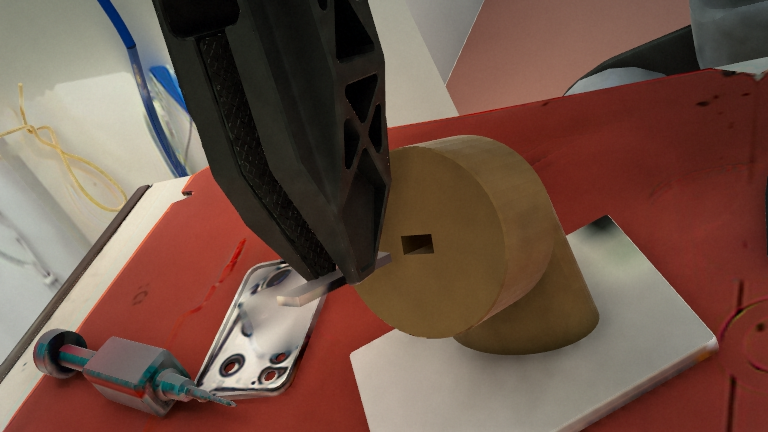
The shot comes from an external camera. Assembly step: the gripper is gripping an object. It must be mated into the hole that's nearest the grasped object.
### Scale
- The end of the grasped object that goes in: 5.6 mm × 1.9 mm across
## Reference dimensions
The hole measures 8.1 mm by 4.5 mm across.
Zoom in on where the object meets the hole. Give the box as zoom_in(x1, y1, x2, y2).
zoom_in(260, 170, 470, 380)
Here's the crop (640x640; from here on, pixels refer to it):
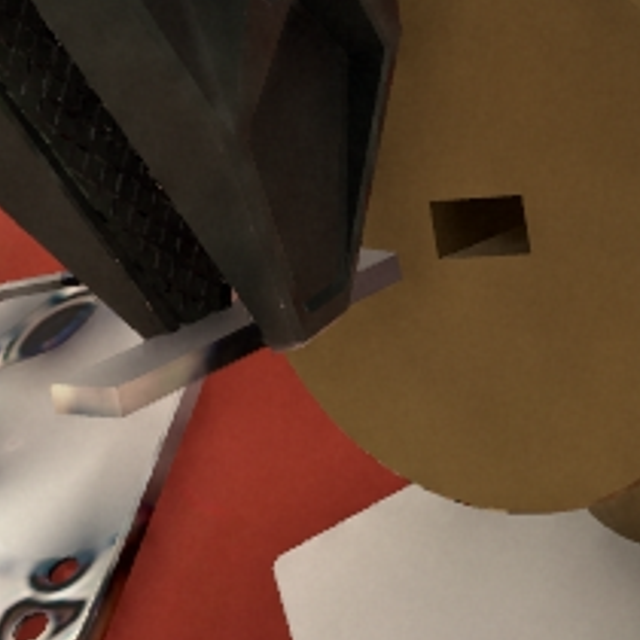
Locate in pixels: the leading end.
(381, 259)
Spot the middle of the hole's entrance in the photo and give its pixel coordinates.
(479, 227)
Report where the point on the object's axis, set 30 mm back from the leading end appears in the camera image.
(91, 396)
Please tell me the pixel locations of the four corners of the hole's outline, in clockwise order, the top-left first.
(429, 201), (521, 194), (531, 254), (438, 259)
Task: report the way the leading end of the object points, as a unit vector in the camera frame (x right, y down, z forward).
[0.59, -0.24, 0.77]
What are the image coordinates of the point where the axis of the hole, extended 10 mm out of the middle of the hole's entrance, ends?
(407, 256)
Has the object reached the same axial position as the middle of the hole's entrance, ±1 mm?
no
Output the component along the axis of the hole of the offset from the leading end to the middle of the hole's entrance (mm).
13.7 mm
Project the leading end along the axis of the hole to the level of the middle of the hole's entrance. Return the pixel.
(481, 220)
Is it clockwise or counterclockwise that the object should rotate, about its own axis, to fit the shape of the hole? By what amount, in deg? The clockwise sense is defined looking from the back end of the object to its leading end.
counterclockwise, 1 degree
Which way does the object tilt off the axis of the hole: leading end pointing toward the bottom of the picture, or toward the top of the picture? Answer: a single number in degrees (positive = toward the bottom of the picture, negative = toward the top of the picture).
-2
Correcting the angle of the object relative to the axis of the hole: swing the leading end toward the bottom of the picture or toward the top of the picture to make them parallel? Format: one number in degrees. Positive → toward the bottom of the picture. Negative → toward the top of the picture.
+2
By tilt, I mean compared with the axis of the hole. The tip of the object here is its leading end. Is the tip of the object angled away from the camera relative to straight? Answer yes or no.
no
